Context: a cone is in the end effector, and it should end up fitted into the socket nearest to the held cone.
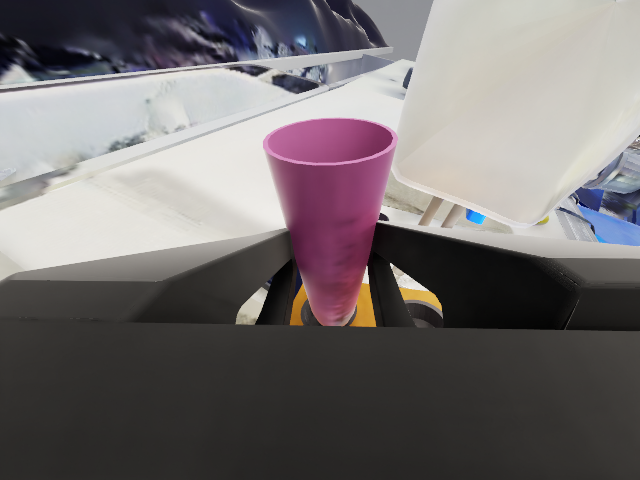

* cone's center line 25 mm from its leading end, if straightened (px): (324,276)
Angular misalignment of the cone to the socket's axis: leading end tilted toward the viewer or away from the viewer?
away
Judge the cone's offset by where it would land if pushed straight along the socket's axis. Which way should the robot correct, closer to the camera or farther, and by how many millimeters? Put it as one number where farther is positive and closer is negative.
+5.8 mm
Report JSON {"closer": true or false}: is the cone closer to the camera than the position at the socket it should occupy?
{"closer": true}
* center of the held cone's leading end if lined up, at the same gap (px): (327,304)
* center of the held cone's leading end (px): (333,312)
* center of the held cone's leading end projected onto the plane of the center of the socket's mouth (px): (334,317)
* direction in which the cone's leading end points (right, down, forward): [0.04, 0.76, 0.65]
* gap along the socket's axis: 3.9 mm
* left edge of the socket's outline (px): (304,315)
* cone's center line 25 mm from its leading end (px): (332,279)
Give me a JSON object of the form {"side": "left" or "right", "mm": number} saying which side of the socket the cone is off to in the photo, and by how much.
{"side": "right", "mm": 2.0}
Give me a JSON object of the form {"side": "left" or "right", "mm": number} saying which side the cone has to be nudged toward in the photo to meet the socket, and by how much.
{"side": "left", "mm": 2.0}
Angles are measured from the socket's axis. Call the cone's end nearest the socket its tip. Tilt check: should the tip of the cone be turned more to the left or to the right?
right
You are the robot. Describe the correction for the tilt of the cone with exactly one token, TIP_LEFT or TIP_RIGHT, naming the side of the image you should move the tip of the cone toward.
TIP_RIGHT
